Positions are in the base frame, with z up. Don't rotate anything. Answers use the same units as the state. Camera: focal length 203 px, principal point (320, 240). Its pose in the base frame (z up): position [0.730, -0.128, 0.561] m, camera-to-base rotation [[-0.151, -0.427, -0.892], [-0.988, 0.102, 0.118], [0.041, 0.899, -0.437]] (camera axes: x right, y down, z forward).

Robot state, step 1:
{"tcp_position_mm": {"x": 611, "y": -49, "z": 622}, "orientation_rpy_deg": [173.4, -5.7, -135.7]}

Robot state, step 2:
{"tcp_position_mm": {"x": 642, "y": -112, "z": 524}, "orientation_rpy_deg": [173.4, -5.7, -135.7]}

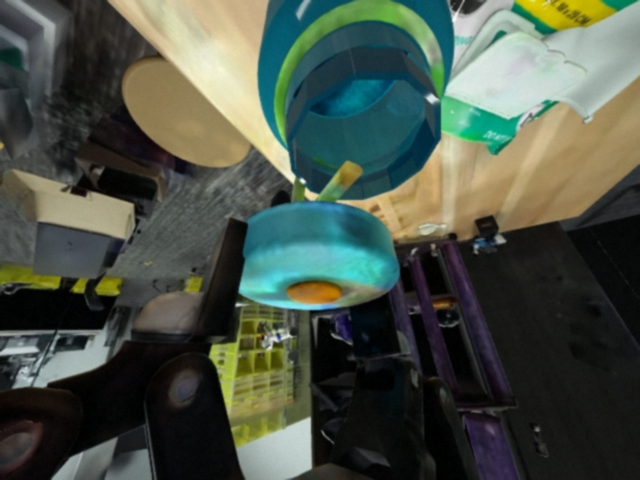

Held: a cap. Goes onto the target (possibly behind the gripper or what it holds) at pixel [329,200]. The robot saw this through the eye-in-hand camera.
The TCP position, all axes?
{"x": 642, "y": -112, "z": 524}
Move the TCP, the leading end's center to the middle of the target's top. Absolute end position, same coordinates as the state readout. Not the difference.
{"x": 642, "y": -121, "z": 495}
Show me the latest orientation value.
[173.4, -5.7, -135.7]
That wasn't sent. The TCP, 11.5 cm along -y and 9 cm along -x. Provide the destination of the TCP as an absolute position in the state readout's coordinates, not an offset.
{"x": 552, "y": -227, "z": 524}
